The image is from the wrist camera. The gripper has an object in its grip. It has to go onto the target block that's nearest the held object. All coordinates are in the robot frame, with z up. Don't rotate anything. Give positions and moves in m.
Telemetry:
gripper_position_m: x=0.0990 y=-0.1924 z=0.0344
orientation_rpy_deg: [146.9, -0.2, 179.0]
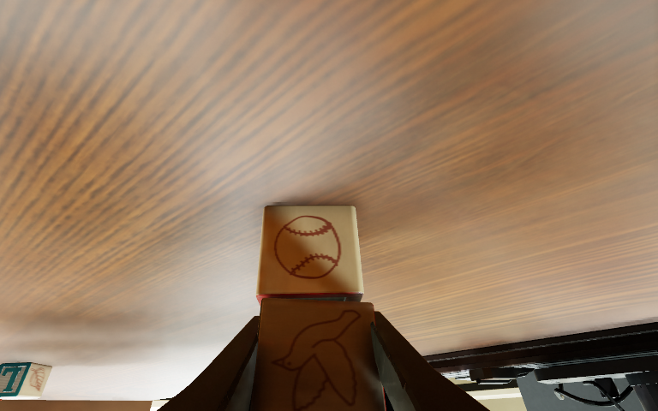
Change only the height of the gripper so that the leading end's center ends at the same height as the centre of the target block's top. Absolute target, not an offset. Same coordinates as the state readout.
x=0.0990 y=-0.1924 z=0.0318
